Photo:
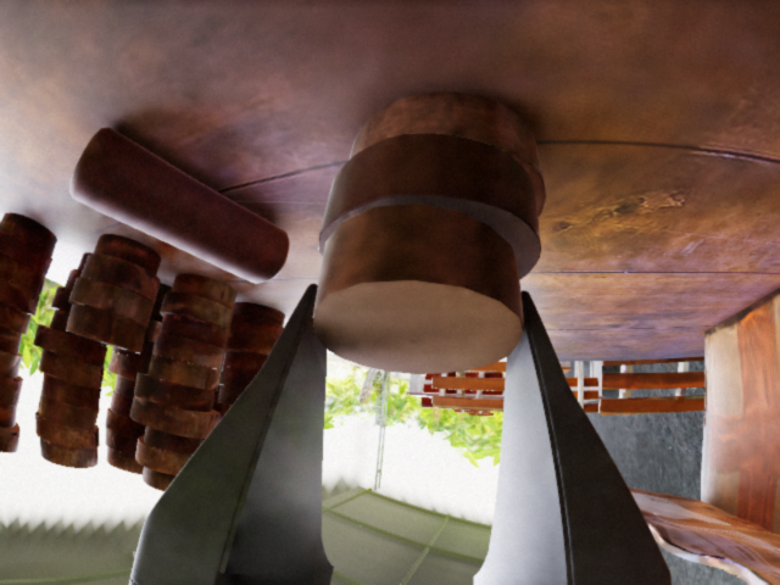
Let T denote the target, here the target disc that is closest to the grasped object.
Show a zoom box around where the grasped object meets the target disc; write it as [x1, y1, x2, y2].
[260, 20, 710, 470]
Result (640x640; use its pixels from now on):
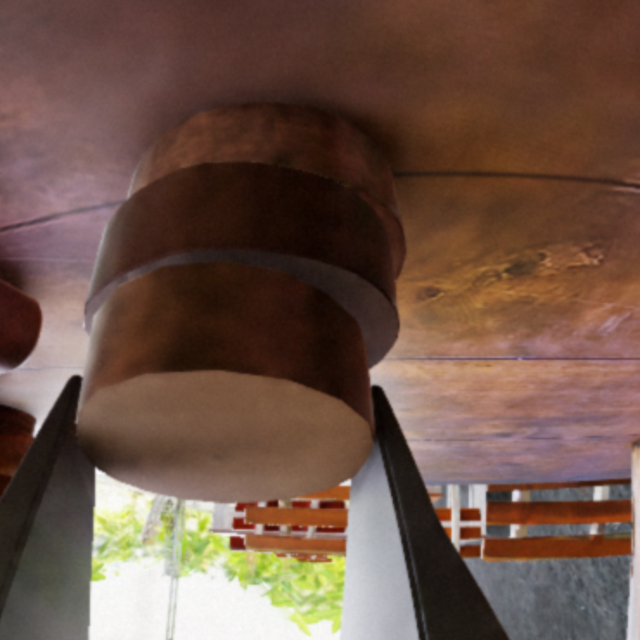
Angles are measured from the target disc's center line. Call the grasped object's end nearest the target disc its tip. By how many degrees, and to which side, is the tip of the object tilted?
2° to the left
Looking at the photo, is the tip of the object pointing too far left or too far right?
It's pointing too far left.
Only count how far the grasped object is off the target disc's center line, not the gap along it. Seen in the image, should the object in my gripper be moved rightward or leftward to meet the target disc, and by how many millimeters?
Rightward, 4 mm
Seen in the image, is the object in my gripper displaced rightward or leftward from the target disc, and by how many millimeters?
Leftward, 4 mm
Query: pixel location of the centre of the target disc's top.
(245, 344)
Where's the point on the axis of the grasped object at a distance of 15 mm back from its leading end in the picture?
(221, 437)
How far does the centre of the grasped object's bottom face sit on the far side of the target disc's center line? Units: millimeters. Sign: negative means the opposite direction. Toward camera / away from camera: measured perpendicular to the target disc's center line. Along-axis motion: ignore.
-6
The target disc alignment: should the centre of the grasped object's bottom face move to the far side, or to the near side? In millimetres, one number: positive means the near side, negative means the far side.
-6
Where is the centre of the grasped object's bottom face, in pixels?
(225, 364)
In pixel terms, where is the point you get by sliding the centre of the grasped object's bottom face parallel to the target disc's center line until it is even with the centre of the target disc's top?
(228, 330)
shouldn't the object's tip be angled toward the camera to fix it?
yes
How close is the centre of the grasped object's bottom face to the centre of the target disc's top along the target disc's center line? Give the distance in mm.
7 mm
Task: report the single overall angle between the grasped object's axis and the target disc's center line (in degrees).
10°
